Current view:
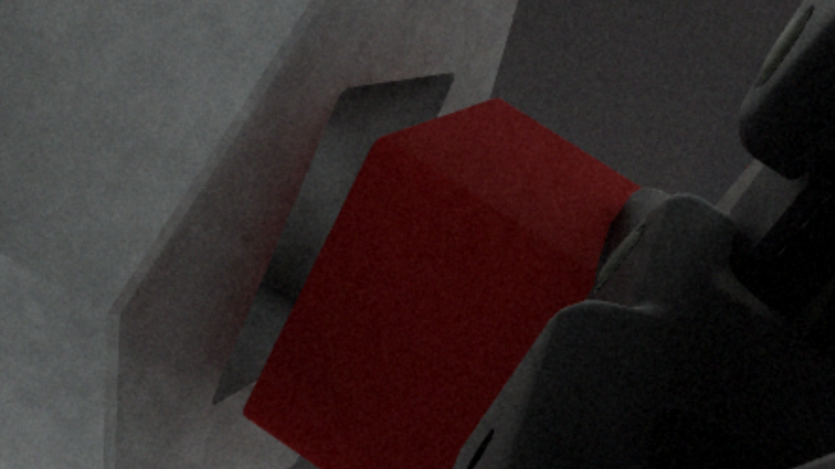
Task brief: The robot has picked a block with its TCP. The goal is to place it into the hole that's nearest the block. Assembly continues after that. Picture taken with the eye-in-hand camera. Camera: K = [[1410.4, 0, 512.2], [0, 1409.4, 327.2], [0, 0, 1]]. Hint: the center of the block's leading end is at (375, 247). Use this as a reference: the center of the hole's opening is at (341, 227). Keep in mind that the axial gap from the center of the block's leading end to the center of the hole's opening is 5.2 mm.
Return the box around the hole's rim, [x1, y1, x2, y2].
[208, 71, 457, 408]
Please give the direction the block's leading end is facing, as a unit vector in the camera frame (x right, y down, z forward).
[-0.83, -0.54, 0.15]
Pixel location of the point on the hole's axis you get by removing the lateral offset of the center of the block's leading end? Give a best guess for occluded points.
(385, 251)
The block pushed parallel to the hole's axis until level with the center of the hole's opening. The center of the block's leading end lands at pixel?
(331, 223)
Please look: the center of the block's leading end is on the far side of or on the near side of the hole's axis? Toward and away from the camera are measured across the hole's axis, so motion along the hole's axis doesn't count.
Near side
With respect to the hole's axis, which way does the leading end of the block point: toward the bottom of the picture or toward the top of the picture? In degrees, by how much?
5° up
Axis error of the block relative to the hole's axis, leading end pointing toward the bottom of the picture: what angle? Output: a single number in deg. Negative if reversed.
-5
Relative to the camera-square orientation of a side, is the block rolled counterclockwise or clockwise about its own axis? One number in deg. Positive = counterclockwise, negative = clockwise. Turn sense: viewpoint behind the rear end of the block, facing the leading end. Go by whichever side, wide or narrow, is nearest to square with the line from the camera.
24
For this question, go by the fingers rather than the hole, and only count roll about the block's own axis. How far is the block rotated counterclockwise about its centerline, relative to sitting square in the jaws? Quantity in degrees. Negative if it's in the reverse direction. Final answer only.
9
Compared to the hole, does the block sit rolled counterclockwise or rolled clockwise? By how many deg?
5° counterclockwise
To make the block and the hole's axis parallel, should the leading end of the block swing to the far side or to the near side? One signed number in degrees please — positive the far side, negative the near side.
-1
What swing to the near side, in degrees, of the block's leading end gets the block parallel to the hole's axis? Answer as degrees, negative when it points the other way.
1
